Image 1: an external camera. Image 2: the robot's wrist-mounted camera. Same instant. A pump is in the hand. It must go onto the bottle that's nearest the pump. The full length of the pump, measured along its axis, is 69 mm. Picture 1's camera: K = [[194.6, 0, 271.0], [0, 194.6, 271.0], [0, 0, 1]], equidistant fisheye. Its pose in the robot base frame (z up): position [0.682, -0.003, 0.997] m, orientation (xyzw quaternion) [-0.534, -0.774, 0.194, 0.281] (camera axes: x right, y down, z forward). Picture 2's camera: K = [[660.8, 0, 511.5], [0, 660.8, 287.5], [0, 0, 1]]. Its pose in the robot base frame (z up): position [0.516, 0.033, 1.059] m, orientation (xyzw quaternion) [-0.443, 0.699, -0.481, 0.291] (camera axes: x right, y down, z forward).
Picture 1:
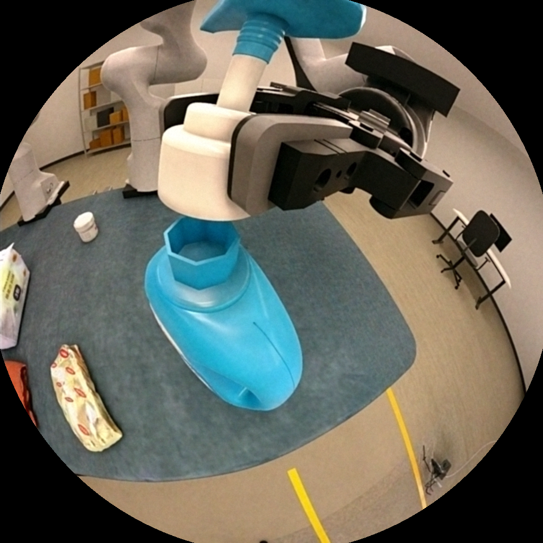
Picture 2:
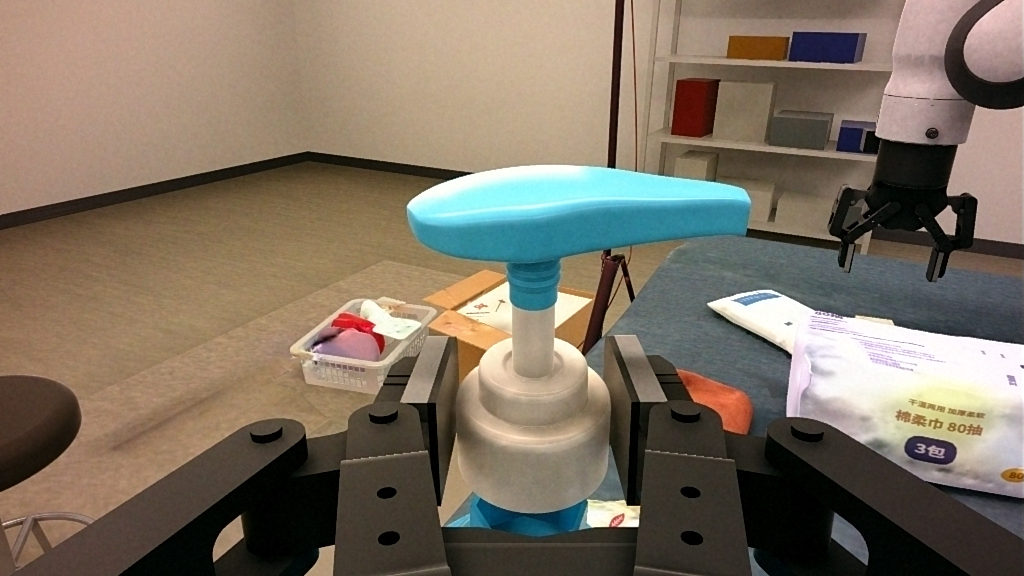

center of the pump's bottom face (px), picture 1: [211, 189]
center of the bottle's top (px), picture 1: [201, 234]
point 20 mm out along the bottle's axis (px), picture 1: [200, 187]
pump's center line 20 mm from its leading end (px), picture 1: [225, 131]
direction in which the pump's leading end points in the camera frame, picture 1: [-0.33, 0.64, 0.70]
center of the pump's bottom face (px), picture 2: [532, 455]
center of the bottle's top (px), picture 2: [529, 503]
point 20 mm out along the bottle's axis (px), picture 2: [531, 436]
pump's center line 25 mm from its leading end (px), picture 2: [533, 369]
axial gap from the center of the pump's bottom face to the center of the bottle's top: 0.0178 m
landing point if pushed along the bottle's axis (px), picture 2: [530, 515]
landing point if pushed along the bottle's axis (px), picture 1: [210, 229]
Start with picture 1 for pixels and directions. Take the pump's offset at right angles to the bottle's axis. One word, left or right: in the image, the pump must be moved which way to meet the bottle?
left
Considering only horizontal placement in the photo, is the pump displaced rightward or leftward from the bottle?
It's displaced rightward.
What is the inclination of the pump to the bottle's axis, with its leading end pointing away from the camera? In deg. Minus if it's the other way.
-3
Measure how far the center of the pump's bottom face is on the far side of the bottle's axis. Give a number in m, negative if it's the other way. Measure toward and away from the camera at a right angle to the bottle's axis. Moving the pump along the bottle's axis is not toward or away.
0.0025
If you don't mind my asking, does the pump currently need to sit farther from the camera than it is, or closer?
closer
